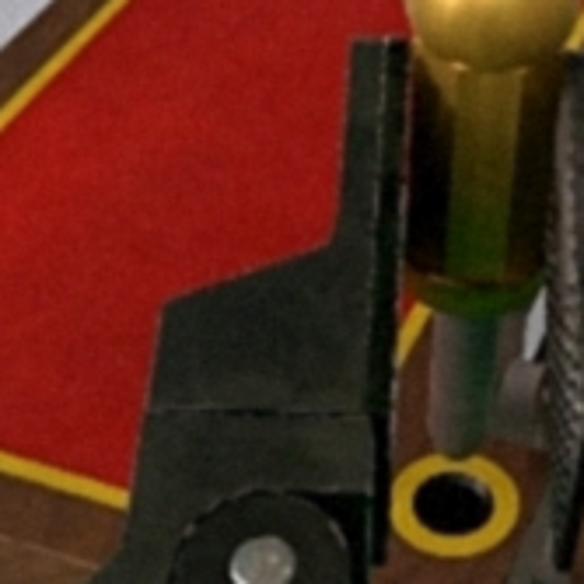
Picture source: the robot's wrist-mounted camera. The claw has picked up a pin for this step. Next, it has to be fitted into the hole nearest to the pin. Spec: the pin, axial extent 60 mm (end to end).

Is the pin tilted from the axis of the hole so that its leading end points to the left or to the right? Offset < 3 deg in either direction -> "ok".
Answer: ok
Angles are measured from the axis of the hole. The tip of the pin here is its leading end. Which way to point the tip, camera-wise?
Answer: Away from the camera.
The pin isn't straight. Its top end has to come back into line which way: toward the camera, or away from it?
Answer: toward
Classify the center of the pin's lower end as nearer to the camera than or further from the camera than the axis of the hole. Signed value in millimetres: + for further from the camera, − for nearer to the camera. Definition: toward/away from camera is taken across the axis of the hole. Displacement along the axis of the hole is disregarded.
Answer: 2.6
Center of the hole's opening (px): (453, 502)
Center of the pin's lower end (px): (456, 447)
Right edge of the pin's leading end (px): (482, 449)
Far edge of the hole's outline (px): (455, 474)
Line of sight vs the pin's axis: 42 deg
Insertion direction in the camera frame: [-0.12, 0.75, 0.66]
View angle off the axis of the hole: 38 deg
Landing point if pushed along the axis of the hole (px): (454, 482)
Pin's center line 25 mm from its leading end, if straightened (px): (467, 265)
